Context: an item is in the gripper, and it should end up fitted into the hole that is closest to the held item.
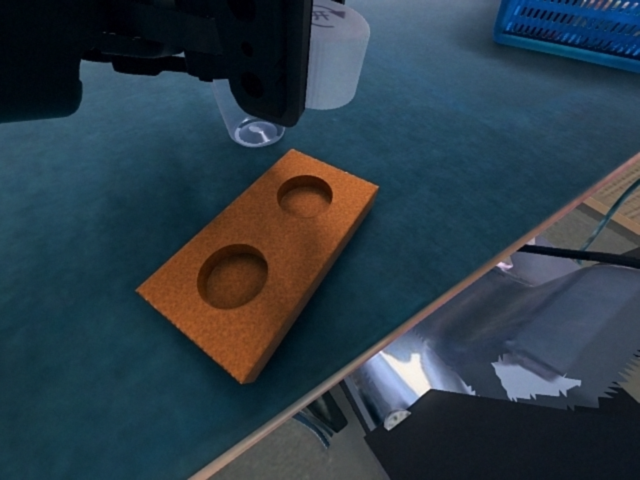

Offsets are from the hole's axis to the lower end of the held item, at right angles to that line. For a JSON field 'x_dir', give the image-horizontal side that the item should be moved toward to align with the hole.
left
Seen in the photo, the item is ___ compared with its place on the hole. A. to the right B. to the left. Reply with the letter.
A
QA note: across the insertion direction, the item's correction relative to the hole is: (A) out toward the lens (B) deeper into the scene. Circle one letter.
B
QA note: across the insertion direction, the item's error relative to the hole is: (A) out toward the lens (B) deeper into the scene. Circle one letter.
A
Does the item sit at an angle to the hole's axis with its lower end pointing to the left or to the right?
left
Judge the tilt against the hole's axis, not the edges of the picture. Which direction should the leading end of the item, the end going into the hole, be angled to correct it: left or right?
right
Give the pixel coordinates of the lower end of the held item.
(313, 83)
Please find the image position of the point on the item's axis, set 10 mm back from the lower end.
(316, 50)
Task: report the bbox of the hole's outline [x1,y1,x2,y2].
[276, 175, 332, 217]
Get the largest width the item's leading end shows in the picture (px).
87
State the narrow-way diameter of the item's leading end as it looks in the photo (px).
48
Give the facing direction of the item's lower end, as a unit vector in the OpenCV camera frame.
[-0.14, 0.46, 0.88]
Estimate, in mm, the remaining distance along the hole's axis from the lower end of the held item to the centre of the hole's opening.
67.0 mm
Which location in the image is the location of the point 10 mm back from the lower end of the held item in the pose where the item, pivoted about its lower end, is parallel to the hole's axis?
(312, 49)
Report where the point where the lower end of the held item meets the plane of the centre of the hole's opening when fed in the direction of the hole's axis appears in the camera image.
(316, 202)
